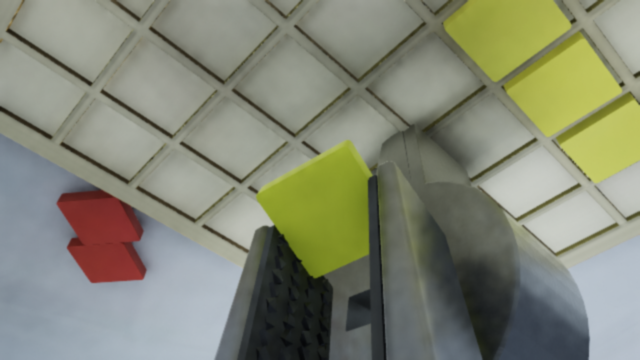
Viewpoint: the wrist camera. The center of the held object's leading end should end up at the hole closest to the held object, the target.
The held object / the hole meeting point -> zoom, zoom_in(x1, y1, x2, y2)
zoom_in(200, 50, 510, 360)
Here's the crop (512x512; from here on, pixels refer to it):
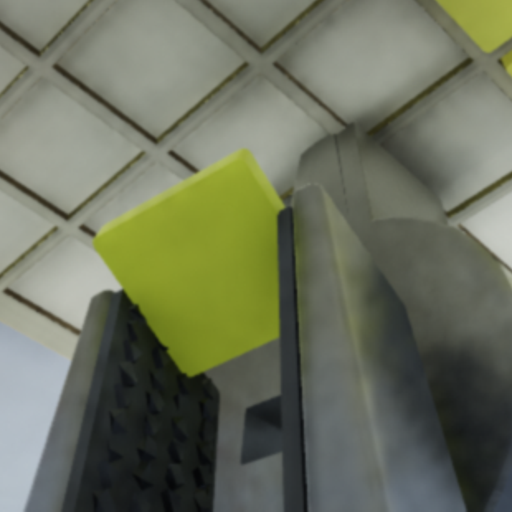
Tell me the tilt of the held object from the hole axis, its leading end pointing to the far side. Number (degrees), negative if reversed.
-10
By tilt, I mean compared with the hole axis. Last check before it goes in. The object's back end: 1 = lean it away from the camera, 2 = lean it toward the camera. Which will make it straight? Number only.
2
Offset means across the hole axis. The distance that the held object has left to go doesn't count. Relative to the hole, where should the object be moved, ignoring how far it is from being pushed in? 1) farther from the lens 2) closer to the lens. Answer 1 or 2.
1
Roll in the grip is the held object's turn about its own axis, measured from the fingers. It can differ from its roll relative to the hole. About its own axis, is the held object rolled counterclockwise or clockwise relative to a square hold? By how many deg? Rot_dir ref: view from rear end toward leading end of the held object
counterclockwise, 1°
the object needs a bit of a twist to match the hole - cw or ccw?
cw
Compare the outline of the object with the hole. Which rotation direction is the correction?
Clockwise
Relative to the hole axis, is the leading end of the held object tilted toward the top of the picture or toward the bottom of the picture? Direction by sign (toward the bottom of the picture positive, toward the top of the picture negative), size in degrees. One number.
+21
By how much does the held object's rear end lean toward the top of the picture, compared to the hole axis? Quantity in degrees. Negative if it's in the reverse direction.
+21
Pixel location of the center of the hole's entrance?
[313, 410]
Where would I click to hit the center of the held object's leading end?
[261, 337]
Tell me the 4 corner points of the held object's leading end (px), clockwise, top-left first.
[192, 361], [340, 293], [339, 310], [186, 380]
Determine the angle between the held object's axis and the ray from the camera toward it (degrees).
67°
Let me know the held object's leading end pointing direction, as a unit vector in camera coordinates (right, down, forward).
[0.53, 0.81, 0.24]
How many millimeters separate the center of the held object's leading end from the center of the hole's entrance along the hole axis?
17.2 mm
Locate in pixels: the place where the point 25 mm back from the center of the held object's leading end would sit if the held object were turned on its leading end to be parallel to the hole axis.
[128, 248]
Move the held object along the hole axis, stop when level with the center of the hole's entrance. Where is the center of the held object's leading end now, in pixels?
[339, 389]
